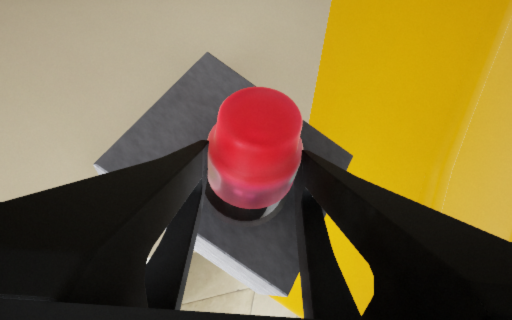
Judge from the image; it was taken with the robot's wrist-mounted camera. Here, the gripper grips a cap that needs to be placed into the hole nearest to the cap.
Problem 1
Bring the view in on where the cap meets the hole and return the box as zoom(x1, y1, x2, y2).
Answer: zoom(170, 90, 350, 270)
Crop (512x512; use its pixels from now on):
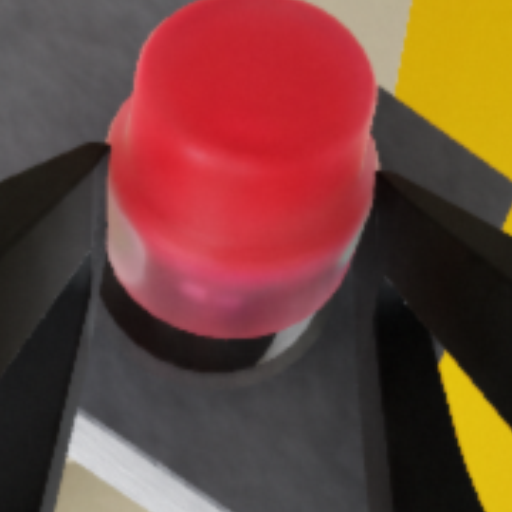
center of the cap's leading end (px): (230, 227)
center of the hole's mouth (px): (213, 248)
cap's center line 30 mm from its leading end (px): (258, 63)
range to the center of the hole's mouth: 12.3 cm
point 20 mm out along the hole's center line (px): (257, 197)
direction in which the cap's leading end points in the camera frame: [-0.11, 0.62, 0.77]
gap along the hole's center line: 0.0074 m
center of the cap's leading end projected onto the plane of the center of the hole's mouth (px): (215, 244)
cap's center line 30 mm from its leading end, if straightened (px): (311, 131)

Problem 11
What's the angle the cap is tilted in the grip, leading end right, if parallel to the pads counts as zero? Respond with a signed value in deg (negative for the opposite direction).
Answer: 0

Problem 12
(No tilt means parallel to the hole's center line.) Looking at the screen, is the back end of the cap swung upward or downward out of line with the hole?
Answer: upward

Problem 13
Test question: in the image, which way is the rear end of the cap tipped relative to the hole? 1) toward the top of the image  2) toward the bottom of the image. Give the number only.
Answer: 1

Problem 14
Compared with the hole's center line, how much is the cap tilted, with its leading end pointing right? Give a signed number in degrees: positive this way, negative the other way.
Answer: 10

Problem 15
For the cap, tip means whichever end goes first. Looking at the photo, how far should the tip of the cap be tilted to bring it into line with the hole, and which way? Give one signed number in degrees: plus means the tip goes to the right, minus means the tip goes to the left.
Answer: -10°

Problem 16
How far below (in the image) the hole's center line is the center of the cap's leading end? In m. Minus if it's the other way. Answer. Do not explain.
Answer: -0.0006

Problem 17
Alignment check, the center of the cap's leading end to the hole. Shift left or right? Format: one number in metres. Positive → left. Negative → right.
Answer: 0.0003
